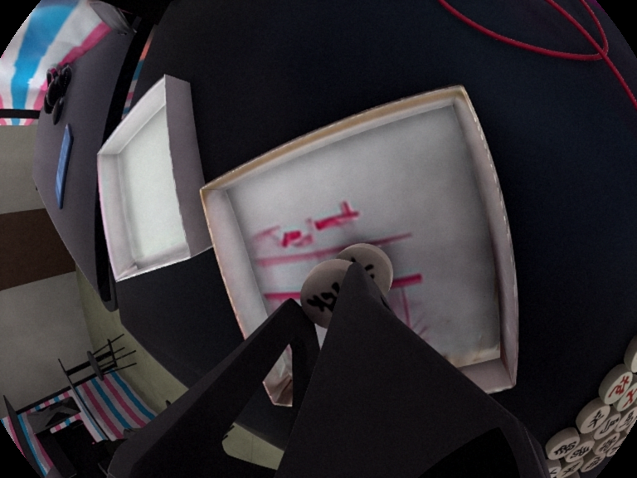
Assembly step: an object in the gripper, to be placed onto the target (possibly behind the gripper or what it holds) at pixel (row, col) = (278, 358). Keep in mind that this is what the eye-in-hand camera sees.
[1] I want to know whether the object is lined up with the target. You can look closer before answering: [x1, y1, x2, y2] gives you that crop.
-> [270, 220, 420, 370]
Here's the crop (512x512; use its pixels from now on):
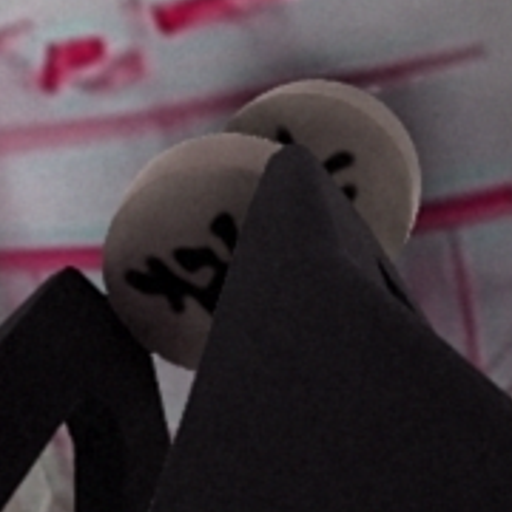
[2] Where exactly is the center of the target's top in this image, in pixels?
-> [303, 201]
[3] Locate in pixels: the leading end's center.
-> [231, 236]
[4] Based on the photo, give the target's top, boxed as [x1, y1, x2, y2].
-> [199, 92, 413, 302]
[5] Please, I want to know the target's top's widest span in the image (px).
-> 219
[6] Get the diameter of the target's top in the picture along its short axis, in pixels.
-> 204
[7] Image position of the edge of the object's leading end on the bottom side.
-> [230, 330]
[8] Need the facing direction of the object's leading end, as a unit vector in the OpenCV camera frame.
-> [0.18, -0.27, 0.95]
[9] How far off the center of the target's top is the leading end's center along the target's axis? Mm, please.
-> 5.6 mm
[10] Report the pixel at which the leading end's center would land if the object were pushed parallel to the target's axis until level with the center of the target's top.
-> [244, 221]
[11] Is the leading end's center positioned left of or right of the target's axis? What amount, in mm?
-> 7.1 mm left
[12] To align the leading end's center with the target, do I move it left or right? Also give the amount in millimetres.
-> 7.1 mm right
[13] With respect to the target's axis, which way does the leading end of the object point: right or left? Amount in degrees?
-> 11 degrees left
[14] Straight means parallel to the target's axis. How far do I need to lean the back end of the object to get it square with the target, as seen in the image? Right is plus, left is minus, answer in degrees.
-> -11°
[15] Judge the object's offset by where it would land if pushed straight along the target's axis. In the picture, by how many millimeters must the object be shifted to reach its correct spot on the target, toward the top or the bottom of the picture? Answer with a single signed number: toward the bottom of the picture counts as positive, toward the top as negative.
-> -3.4 mm
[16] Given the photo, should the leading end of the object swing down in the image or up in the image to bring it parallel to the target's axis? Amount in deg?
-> 7 degrees down
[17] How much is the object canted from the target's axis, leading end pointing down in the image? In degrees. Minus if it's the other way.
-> -7
